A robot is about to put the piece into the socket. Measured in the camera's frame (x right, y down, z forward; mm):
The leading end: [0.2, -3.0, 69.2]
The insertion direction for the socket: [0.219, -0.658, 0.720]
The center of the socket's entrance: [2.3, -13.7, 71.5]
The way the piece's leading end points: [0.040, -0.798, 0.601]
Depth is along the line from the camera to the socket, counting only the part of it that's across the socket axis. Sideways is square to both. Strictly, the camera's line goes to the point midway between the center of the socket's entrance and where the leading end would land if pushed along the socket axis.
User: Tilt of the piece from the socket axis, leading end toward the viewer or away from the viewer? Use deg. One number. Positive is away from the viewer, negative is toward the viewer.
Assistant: -7.7

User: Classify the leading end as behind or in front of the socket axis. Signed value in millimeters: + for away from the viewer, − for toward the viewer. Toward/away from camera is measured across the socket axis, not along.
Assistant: 6.2

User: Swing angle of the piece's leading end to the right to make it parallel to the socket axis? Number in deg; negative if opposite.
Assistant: 12.6
